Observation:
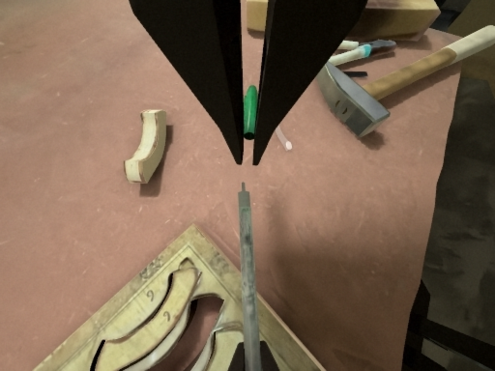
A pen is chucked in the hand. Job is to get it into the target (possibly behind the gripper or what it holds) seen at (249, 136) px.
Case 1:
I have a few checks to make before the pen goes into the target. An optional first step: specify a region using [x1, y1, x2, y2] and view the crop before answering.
[180, 120, 320, 260]
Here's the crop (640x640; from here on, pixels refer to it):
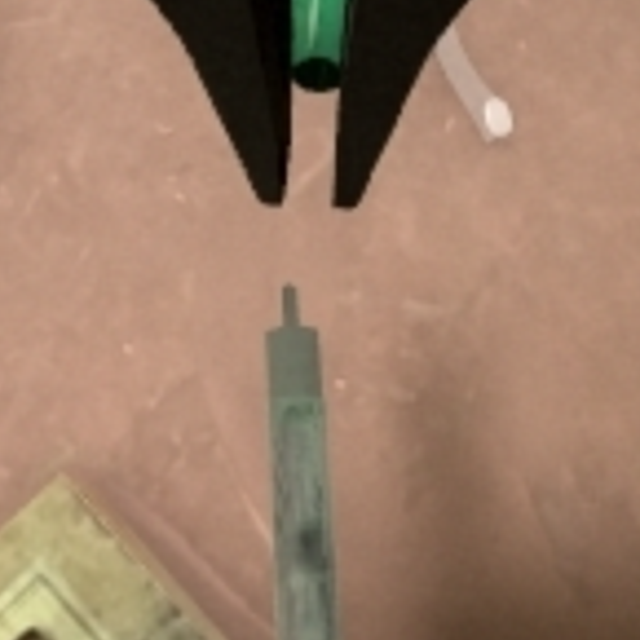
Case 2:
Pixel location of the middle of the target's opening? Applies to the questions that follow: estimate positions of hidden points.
(317, 75)
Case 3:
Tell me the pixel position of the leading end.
(289, 284)
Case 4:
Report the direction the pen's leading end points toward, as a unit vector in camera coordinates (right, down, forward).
[-0.06, -0.94, 0.34]
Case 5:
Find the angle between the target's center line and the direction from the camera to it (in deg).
53
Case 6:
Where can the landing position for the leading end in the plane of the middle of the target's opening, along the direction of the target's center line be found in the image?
(303, 81)
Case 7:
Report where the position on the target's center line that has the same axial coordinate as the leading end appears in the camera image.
(304, 280)
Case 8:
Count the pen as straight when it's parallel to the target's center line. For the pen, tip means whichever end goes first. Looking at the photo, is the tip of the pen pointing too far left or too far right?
It's pointing too far left.
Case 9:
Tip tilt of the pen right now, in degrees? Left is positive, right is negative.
+7°
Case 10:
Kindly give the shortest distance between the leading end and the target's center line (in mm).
3
